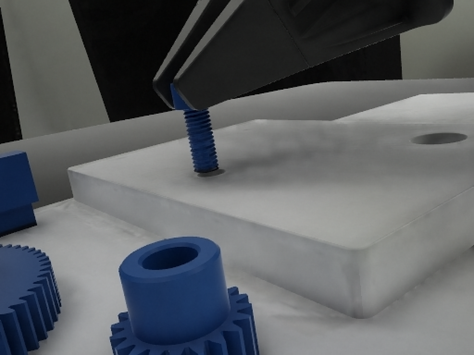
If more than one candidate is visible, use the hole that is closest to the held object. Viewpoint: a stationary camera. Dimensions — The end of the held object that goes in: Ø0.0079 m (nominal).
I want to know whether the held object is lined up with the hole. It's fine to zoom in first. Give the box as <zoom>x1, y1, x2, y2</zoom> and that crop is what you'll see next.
<zoom>150, 80, 260, 190</zoom>
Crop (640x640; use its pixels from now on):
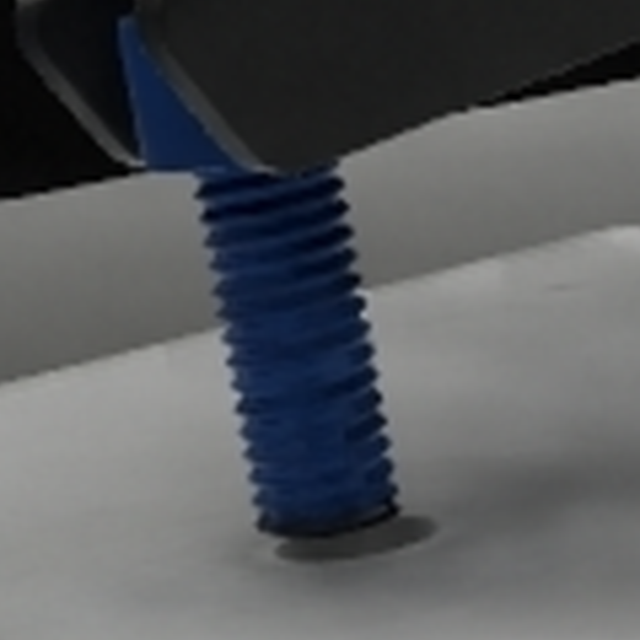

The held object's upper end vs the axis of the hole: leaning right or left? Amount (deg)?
1 degree left

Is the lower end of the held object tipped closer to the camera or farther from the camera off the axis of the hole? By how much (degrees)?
0 degrees

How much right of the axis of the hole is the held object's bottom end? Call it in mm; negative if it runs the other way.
-1.3

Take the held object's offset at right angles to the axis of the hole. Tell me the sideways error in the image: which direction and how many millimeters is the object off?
Left, 1.3 mm

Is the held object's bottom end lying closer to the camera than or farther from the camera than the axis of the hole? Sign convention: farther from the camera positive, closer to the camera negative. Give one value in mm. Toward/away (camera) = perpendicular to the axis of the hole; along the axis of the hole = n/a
-2.6

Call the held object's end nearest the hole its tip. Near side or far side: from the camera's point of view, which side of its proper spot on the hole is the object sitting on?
Near side
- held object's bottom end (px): (330, 521)
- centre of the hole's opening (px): (357, 536)
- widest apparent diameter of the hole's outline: 164 px
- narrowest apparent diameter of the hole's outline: 37 px
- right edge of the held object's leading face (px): (403, 508)
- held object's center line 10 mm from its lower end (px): (297, 339)
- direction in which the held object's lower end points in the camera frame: [0.16, 0.96, 0.25]
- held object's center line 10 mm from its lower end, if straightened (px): (299, 338)
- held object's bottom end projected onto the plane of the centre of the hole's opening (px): (335, 551)
